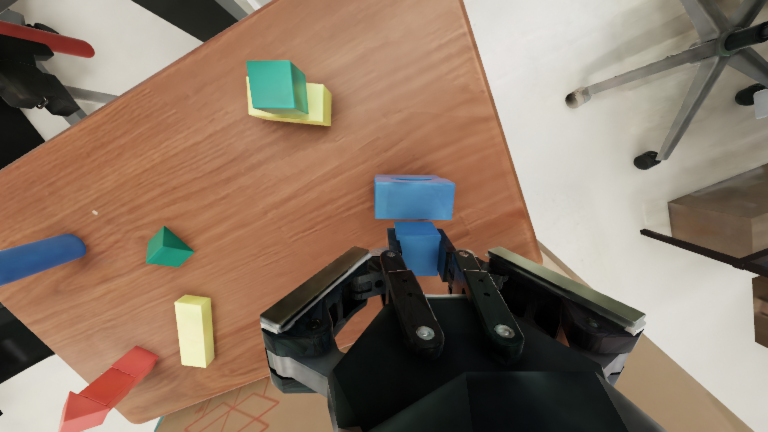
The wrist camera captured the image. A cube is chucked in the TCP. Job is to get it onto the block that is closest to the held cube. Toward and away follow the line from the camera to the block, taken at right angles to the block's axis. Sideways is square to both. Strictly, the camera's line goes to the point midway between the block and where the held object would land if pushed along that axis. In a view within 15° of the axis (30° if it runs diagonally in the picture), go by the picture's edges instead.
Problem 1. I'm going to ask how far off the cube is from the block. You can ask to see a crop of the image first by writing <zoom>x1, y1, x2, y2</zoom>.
<zoom>280, 140, 480, 340</zoom>
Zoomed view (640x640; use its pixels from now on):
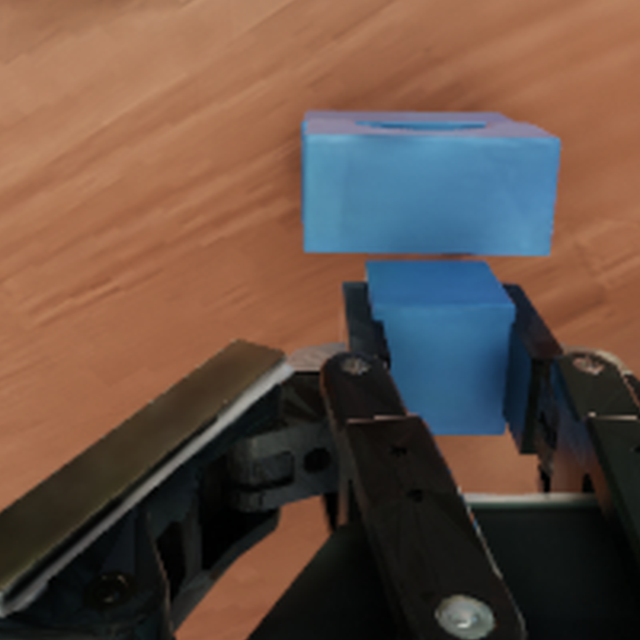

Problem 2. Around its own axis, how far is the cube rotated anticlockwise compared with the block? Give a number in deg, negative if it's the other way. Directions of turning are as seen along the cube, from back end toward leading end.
+0.6

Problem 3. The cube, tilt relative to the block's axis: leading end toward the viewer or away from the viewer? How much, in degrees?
toward, 2.2 degrees

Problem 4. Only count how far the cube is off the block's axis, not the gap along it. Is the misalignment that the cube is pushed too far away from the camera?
Yes

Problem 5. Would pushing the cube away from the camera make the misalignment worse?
Yes
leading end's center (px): (422, 317)
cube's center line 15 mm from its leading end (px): (432, 344)
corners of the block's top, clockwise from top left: (302, 133), (563, 137), (550, 257), (302, 253)
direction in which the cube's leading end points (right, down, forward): [-0.03, -0.31, 0.95]

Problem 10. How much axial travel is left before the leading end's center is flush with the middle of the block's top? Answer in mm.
Hard to tell from nearly end-on: about 0 to 15 mm. A look from the side would settle it.
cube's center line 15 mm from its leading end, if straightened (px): (429, 342)
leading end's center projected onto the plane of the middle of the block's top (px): (420, 310)
